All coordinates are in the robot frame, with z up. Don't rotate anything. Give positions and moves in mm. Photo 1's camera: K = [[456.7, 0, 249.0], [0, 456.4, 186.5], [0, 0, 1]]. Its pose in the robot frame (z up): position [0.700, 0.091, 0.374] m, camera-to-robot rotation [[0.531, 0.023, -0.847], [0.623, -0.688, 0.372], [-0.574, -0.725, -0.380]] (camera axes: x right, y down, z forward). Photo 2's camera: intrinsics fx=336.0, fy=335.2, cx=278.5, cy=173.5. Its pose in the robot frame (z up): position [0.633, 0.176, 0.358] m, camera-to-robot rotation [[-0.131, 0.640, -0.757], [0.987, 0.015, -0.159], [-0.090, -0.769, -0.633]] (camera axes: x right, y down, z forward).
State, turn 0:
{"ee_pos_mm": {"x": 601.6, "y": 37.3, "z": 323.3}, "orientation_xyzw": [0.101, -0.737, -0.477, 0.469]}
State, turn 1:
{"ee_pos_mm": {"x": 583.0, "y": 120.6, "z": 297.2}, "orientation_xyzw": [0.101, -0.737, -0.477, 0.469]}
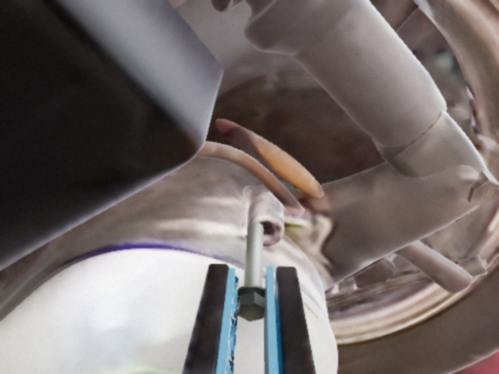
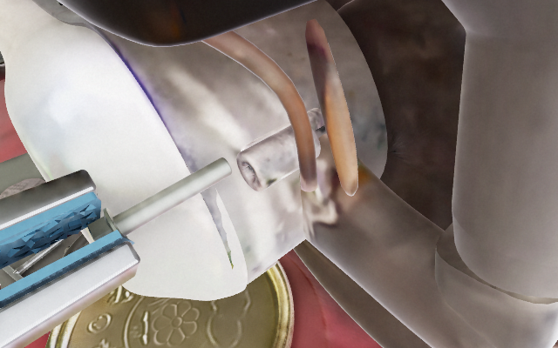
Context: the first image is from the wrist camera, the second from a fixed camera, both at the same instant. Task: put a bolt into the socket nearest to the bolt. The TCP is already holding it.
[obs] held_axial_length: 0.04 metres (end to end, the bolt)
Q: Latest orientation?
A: [0.101, -0.737, -0.477, 0.469]
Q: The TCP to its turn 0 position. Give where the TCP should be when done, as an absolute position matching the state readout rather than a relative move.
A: {"x": 601.6, "y": 37.3, "z": 323.3}
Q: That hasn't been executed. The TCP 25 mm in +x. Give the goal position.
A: {"x": 608.0, "y": 120.6, "z": 297.2}
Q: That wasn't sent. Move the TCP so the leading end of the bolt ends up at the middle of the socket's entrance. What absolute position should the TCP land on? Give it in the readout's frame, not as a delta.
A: {"x": 577.2, "y": 124.7, "z": 289.4}
